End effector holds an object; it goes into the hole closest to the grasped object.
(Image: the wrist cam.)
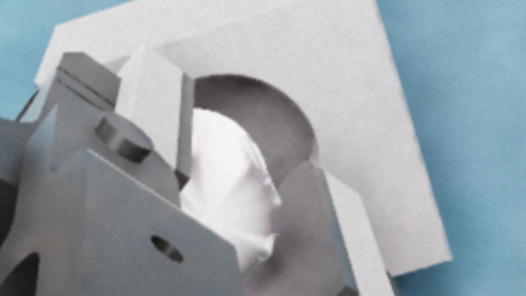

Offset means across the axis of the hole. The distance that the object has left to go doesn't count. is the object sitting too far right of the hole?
no
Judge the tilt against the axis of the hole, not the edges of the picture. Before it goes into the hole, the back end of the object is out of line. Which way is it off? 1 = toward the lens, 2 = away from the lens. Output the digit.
1
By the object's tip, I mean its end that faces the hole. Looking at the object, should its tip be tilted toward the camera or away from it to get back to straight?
toward
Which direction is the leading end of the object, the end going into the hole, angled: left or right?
left
